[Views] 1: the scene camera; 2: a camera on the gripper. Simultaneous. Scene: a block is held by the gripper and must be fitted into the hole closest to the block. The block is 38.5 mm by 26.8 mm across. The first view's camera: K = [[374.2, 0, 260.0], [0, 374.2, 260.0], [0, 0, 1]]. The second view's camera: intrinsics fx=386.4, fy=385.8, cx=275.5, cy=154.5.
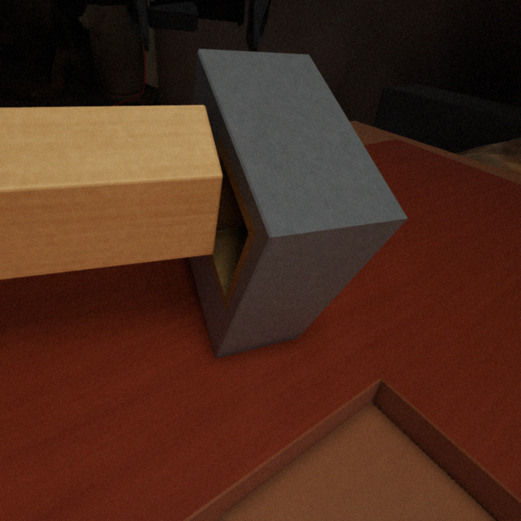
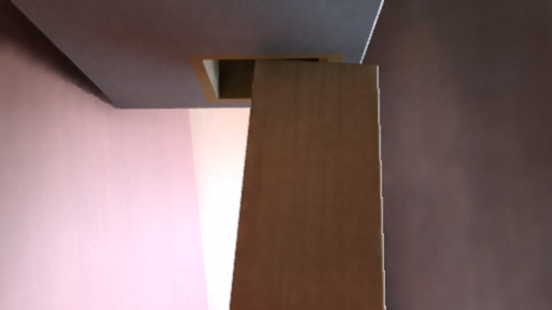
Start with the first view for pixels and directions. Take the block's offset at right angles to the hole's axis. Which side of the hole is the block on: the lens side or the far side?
the lens side
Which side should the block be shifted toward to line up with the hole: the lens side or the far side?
the far side
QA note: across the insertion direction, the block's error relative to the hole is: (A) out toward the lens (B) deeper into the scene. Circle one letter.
A
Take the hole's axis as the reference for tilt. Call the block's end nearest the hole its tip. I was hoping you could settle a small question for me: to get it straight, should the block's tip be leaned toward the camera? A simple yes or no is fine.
No
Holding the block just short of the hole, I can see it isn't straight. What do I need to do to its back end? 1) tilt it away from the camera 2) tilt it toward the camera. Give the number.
2
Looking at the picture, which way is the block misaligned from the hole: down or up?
Up
